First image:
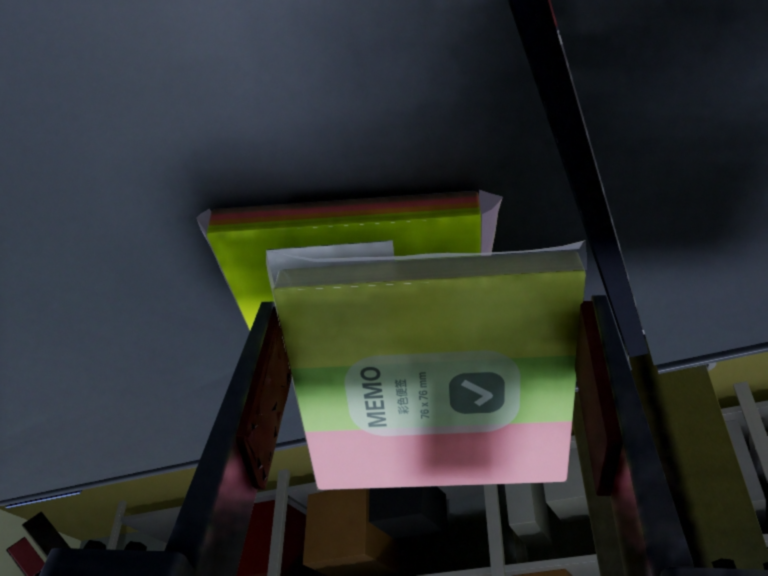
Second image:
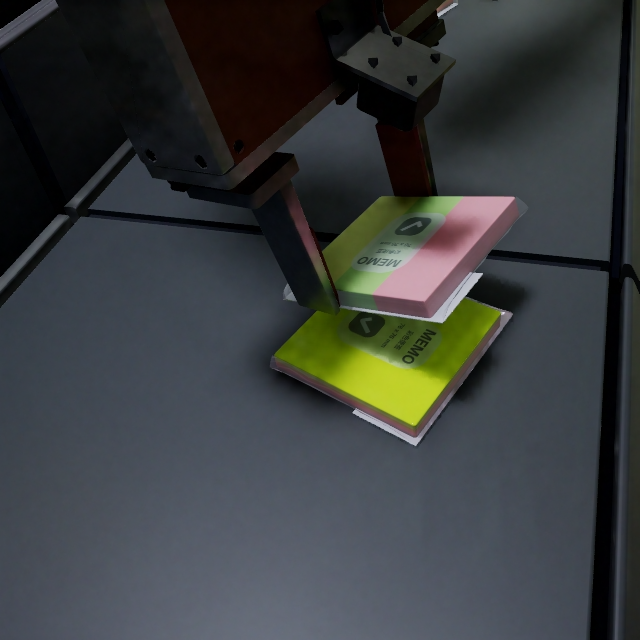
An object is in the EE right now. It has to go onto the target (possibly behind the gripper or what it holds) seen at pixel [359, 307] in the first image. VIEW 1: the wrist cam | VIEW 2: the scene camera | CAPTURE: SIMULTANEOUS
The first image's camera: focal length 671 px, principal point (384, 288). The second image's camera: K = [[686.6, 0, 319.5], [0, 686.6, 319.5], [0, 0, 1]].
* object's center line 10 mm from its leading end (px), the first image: (431, 395)
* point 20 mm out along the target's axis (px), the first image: (358, 360)
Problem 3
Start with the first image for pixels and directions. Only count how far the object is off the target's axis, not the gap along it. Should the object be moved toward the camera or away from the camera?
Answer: away from the camera
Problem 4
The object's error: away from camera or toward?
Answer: Toward the camera.
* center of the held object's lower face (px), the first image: (430, 371)
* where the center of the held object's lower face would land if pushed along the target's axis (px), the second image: (407, 302)
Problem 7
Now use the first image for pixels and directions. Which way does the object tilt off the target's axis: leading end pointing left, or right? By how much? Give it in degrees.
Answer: right, 1°
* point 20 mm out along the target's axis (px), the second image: (385, 301)
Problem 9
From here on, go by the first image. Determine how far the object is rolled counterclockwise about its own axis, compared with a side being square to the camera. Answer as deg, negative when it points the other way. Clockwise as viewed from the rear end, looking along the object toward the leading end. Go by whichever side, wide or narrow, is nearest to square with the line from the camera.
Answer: 2
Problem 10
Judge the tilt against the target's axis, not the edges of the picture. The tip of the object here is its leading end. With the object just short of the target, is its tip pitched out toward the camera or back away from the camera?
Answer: Back away from the camera
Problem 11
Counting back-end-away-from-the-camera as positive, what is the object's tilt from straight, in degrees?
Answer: -18 degrees
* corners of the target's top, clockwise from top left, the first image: (201, 233), (486, 214), (483, 365), (268, 375)
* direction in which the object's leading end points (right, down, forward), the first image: [0.03, -0.57, 0.82]
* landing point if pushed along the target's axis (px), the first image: (427, 297)
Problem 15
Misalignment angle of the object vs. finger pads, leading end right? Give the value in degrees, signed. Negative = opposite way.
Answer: -3
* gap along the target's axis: 26.8 mm
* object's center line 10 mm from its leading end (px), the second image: (398, 241)
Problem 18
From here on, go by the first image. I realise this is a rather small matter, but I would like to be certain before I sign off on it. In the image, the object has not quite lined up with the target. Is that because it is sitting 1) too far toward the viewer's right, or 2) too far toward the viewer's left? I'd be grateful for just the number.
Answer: 1
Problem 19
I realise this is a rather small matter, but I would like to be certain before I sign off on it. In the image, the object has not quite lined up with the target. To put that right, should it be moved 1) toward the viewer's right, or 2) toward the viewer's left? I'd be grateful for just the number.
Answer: 2
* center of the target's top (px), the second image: (388, 332)
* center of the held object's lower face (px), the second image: (405, 259)
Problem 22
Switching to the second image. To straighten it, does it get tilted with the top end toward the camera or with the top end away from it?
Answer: Top toward
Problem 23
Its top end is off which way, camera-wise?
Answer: Away from the camera.
